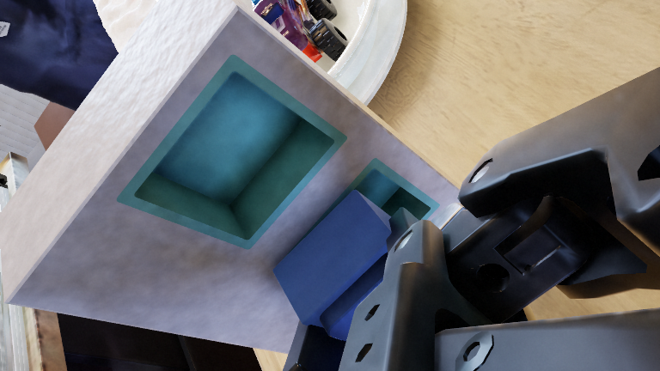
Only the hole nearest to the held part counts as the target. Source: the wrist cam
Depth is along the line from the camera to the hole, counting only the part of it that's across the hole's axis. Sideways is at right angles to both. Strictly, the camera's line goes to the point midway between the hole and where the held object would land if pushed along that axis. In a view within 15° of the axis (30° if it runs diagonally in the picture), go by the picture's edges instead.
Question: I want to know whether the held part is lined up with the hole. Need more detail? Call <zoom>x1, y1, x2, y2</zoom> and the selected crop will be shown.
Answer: <zoom>200, 0, 570, 370</zoom>
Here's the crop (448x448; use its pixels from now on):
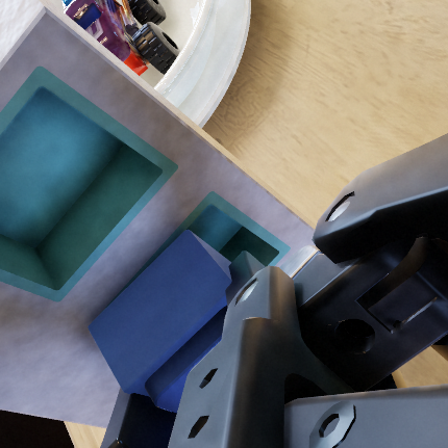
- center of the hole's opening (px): (200, 280)
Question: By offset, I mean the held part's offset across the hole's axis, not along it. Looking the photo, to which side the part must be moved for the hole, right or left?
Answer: Right
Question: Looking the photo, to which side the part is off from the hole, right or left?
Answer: Left
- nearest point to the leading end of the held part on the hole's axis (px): (201, 281)
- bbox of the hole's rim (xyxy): [111, 202, 280, 343]
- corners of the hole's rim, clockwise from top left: (210, 202), (280, 252), (193, 343), (111, 311)
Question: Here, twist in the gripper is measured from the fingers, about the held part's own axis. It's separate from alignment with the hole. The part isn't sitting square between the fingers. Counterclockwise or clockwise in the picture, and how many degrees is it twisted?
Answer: Clockwise, 4°
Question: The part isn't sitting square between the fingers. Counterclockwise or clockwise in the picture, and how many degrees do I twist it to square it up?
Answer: Counterclockwise, 4°
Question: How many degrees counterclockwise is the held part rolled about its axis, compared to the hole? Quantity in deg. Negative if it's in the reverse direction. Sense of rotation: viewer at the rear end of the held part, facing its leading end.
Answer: -4
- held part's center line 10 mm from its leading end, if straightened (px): (194, 329)
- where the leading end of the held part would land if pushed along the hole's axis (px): (172, 299)
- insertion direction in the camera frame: [-0.46, -0.58, 0.67]
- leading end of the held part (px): (173, 300)
